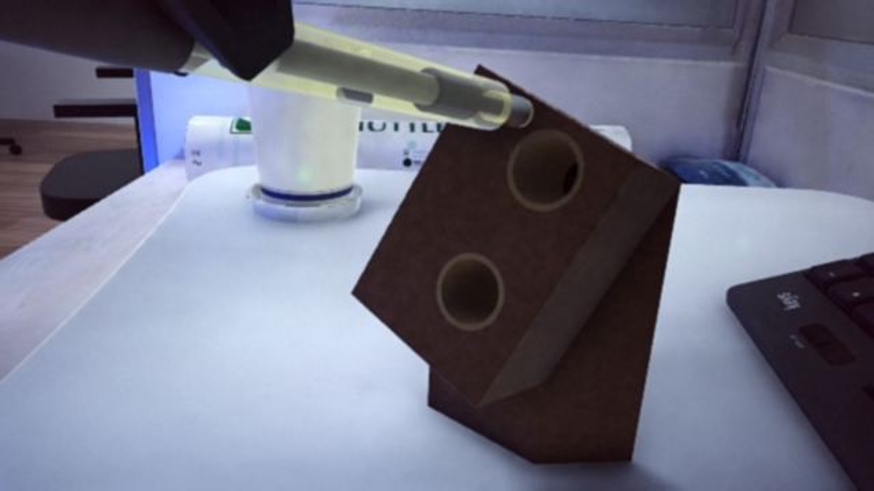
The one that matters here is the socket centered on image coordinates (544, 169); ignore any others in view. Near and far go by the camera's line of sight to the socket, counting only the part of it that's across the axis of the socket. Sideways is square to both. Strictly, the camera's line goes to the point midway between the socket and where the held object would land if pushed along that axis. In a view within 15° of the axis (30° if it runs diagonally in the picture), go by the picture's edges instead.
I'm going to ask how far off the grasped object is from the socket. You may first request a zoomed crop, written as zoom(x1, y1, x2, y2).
zoom(360, 0, 660, 300)
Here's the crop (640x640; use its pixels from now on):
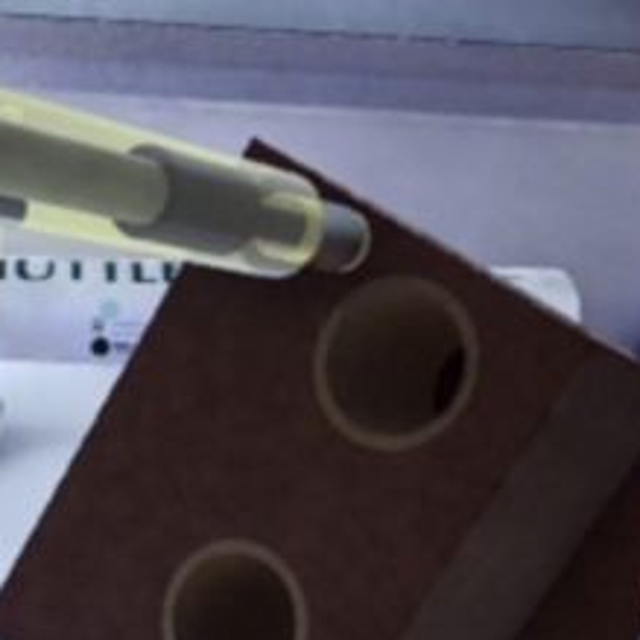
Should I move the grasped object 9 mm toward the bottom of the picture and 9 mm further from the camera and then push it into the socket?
No. That move goes the wrong way. Tilt the grasped object's back end 6 deg toward the top of the picture and 4 deg nearer to the camera, pivoting on its leading end. Shift the grasped object 9 mm toward the bottom of the picture and 9 mm nearer to the camera. Then guide it straight in.
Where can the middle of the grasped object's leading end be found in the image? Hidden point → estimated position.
[342, 240]
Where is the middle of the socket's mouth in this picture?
[393, 362]
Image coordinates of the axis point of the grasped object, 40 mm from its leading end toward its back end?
[68, 173]
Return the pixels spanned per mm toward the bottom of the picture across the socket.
10.5
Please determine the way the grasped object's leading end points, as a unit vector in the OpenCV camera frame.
[0.62, -0.03, 0.79]
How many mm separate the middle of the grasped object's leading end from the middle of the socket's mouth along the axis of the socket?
1 mm
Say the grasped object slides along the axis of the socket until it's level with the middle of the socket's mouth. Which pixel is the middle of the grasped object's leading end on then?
[348, 243]
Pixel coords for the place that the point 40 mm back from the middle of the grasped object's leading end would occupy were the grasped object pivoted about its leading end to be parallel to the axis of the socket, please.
[115, 133]
